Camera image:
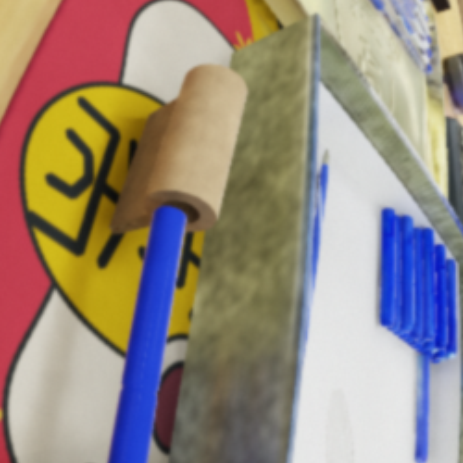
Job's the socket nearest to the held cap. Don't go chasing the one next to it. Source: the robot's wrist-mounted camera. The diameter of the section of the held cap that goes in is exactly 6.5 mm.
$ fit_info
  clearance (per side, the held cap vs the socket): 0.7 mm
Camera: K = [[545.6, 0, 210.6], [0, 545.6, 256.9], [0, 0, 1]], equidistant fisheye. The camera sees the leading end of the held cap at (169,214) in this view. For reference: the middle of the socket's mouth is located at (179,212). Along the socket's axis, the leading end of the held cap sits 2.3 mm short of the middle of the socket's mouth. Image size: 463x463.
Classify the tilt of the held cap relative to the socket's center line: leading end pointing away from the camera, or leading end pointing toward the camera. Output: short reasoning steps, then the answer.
Leading end at (169,214)
30 mm back along its center line: (142,368)
If it were straight, that would be at (128,363)
The difference has a component of 2.4 px away from the camera
At about 1.39 px/mm, that's 2.4 / 1.39 = 1.7 mm
Its back end leans asin(1.7 / 30) = 3° that way, so its leading end points toward the camera
Final answer: Toward
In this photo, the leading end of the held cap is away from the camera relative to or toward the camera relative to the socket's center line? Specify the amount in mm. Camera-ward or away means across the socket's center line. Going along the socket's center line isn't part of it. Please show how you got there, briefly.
Leading end at (169,214), socket at (179,212)
Gap along the axis ≈ 2.3 mm
Pushed straight in, it lands at (172,204)
Its miss has a component of 5.7 px toward the camera
Scale that way ≈ 2.64 px/mm
Offset = 5.7 / 2.64 = 2.2 mm
Final answer: 2.2 mm toward
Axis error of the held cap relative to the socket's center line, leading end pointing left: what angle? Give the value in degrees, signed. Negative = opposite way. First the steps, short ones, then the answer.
Leading end at (169,214)
30 mm back along its center line: (142,368)
If it were straight, that would be at (128,363)
The difference has a component of 15.2 px right
At about 5.88 px/mm, that's 15.2 / 5.88 = 2.6 mm
Its back end leans asin(2.6 / 30) = 5° that way, so its leading end points left
Final answer: 5
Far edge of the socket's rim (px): (177,221)
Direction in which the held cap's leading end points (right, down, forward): [0.13, -0.91, 0.39]
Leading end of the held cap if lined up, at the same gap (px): (177,221)
